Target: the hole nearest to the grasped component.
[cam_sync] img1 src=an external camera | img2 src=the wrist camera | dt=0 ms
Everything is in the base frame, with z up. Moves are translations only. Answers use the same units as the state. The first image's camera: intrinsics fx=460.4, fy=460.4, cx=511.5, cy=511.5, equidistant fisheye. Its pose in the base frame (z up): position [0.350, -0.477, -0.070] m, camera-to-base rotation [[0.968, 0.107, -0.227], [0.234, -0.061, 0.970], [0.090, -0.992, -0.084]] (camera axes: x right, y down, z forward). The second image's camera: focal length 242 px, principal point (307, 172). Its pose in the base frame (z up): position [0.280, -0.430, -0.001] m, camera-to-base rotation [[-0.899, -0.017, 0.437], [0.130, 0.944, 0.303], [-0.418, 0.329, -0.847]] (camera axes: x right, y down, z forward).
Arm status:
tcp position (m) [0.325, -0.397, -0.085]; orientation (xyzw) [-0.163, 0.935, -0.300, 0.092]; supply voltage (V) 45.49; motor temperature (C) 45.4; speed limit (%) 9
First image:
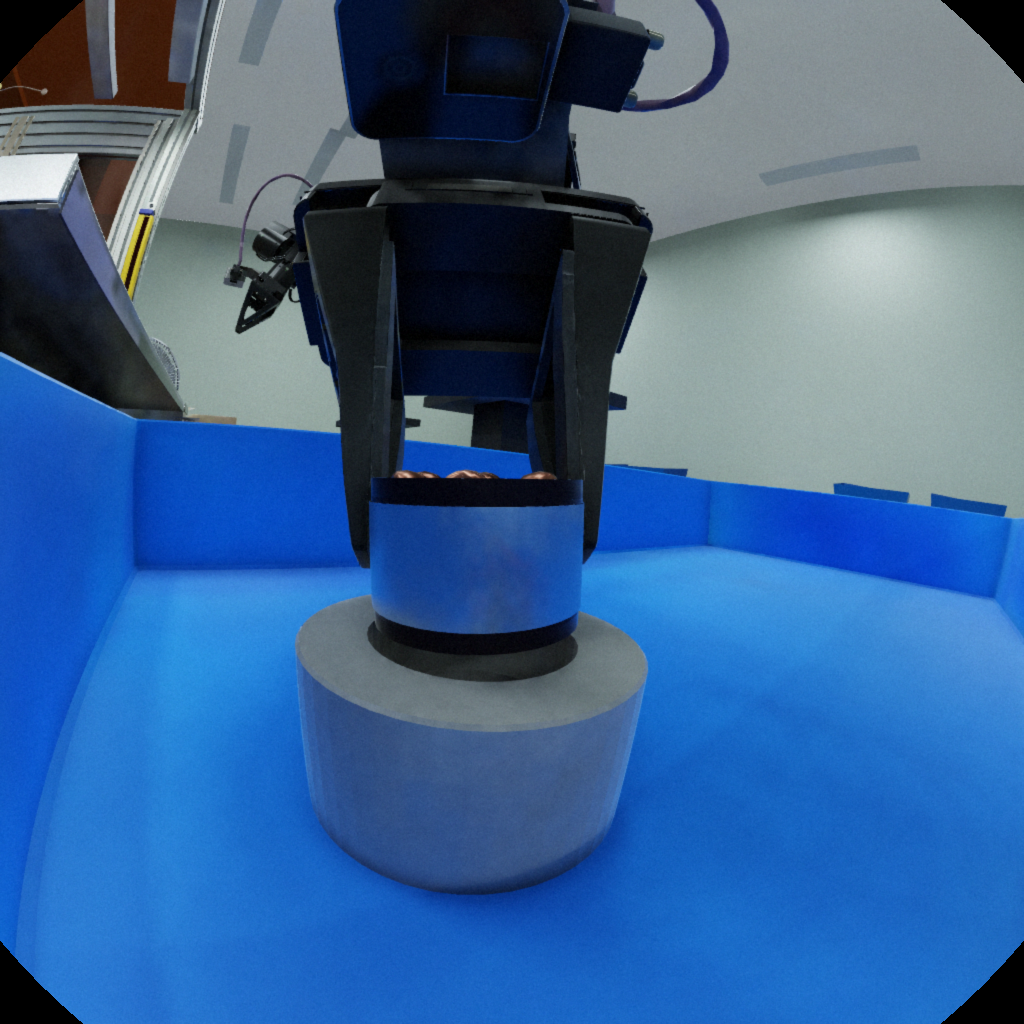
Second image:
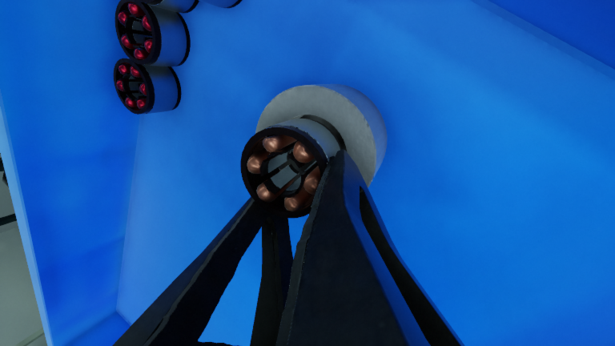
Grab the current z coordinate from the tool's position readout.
-0.085 m
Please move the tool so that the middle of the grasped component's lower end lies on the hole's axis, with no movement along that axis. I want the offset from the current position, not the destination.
[0.000, 0.000, 0.000]
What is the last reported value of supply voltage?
45.49 V
